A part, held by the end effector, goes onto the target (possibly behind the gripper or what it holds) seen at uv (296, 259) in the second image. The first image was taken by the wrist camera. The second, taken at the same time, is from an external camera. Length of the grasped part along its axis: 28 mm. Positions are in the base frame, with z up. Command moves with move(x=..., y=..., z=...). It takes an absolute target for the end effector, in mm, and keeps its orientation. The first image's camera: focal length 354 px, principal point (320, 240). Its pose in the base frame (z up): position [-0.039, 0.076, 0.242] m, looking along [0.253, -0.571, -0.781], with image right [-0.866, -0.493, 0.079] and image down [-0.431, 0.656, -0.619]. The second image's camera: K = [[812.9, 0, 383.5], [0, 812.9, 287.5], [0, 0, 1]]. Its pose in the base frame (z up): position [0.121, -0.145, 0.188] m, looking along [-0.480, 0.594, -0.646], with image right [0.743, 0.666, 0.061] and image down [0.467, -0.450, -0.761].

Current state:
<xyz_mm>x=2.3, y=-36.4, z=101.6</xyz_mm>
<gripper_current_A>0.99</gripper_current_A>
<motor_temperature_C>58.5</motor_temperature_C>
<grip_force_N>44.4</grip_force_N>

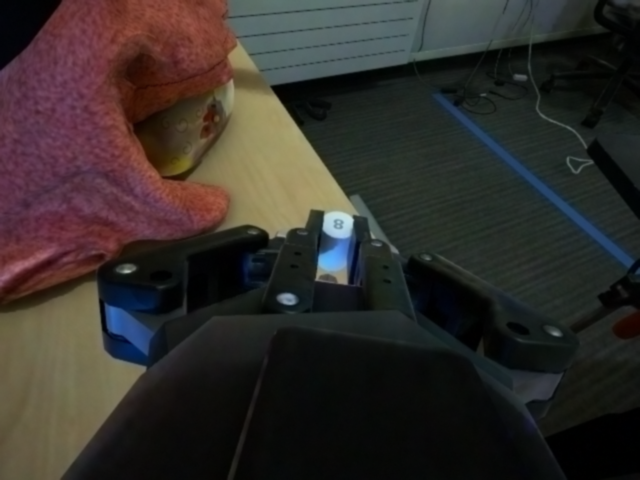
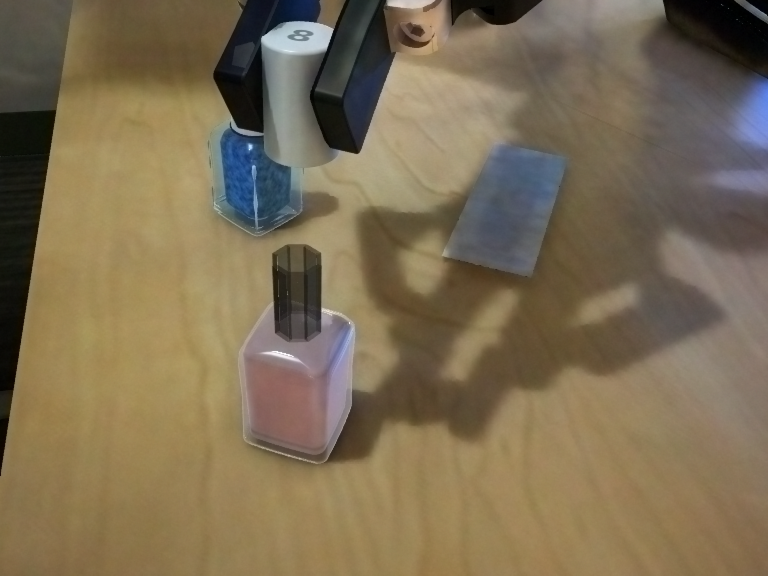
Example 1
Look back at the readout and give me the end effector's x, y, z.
x=2.3, y=-36.4, z=101.6
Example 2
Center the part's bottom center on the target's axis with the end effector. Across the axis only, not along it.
move(x=3.1, y=-39.3, z=101.6)
